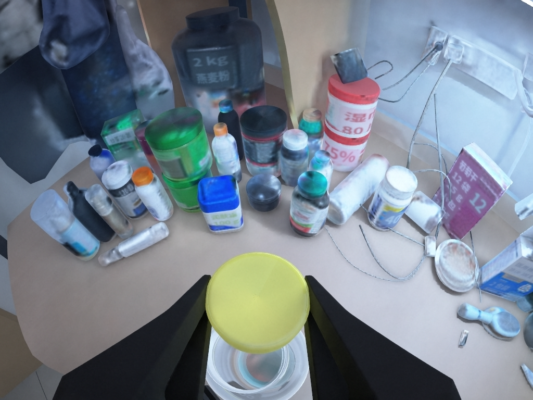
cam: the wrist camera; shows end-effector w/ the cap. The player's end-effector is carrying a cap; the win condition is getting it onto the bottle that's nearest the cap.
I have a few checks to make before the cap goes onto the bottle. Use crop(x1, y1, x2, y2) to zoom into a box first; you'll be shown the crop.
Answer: crop(130, 130, 400, 400)
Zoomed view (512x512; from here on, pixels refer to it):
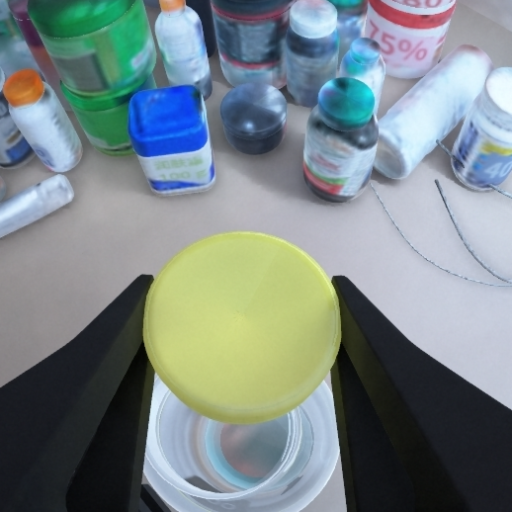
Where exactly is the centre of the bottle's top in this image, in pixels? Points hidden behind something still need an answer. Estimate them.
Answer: (215, 424)
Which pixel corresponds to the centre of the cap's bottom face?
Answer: (242, 338)
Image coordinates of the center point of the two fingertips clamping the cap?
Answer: (242, 295)
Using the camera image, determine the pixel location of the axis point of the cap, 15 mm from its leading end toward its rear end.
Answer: (242, 320)
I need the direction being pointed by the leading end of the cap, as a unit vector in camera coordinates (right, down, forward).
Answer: [-0.03, 0.64, 0.77]
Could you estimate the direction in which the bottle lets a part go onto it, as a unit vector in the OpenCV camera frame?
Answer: [0.06, 0.61, 0.79]
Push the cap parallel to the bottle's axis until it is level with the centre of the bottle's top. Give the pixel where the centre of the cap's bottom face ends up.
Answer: (243, 342)
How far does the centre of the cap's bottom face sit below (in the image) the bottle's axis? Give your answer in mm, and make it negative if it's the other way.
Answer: -20.6
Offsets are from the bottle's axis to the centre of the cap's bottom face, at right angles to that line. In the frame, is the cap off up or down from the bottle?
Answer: up
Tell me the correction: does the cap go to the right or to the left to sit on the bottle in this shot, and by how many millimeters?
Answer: To the left, 6.5 millimeters
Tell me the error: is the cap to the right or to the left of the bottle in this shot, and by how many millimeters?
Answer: To the right, 6.5 millimeters
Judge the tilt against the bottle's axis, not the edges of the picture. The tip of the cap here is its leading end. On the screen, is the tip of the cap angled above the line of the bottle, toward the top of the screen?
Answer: No
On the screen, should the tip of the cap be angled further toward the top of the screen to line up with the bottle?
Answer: Yes
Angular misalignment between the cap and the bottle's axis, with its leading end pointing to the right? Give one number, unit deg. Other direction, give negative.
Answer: -5
